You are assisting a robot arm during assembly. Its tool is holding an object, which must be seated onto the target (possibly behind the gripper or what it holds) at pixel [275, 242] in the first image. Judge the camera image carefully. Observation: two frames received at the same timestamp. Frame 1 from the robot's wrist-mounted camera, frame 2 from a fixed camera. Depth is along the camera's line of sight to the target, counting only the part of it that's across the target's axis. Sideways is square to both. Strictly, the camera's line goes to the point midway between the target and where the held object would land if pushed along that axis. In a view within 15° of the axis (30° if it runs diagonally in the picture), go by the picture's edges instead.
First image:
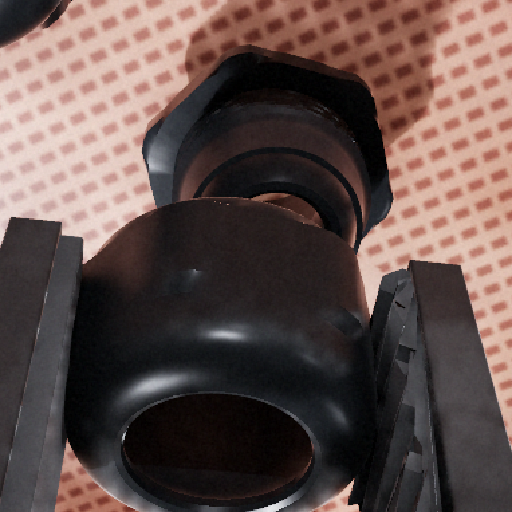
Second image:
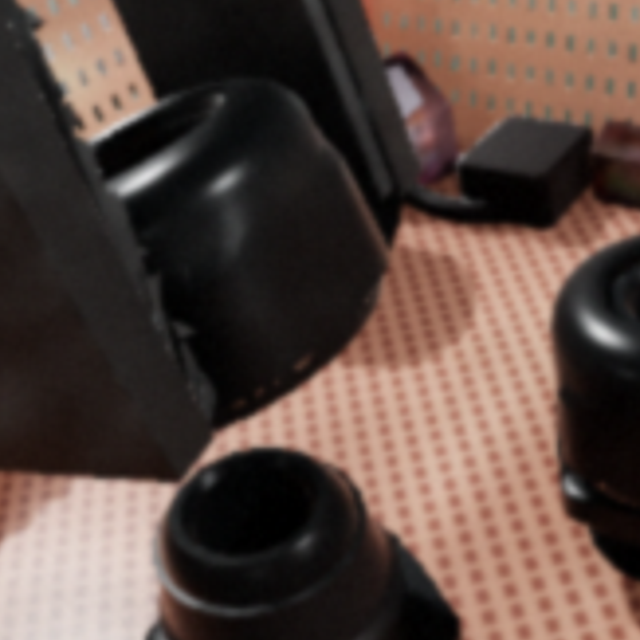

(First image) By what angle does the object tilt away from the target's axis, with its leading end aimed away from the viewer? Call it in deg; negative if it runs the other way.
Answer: -16
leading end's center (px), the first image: [223, 301]
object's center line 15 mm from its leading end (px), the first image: [220, 385]
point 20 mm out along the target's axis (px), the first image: [282, 307]
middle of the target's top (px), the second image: [248, 503]
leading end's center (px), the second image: [235, 342]
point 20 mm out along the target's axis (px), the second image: [204, 374]
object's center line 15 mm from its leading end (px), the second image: [173, 233]
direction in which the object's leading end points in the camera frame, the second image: [0.37, 0.83, 0.41]
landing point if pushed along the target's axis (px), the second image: [271, 458]
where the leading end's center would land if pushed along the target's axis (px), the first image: [222, 241]
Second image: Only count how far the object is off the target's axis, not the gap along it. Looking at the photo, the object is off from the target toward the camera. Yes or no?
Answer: No
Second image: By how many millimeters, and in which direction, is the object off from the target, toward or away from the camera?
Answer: 6.5 mm away from the camera
